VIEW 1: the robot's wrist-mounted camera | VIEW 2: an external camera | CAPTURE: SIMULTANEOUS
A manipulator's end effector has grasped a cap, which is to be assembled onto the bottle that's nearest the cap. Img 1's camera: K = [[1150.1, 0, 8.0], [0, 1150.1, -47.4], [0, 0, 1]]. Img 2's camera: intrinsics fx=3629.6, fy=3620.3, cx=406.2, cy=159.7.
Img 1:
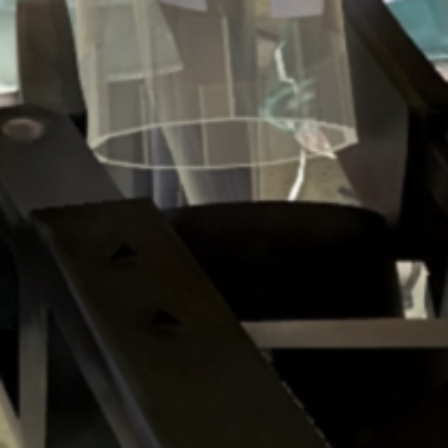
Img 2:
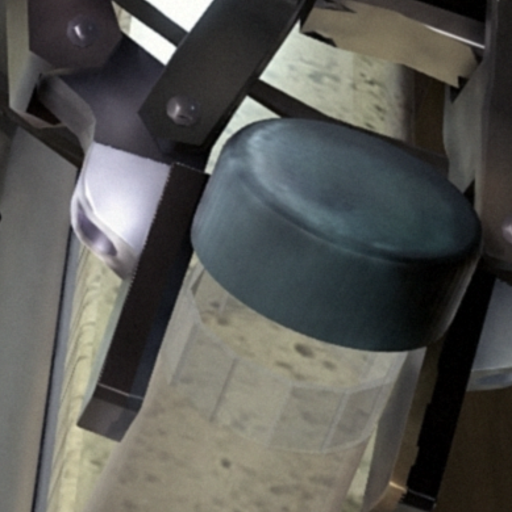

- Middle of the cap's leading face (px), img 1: (225, 234)
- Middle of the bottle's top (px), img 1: (217, 145)
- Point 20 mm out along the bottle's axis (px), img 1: (230, 307)
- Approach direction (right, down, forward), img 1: [-0.02, -0.94, 0.34]
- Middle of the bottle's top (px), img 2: (294, 319)
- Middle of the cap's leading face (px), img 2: (320, 274)
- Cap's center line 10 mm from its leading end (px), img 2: (343, 217)
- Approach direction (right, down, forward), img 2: [-0.34, 0.81, 0.48]
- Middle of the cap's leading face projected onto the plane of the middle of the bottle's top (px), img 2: (297, 332)
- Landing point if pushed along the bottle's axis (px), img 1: (218, 150)

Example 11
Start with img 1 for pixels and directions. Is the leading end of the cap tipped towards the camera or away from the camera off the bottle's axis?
Away

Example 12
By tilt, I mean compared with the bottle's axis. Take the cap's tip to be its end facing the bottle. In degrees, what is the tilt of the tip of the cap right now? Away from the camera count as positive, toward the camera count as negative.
+3.8°

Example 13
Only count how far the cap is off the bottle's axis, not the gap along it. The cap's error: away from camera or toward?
Away from the camera.

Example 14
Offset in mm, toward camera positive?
-3 mm
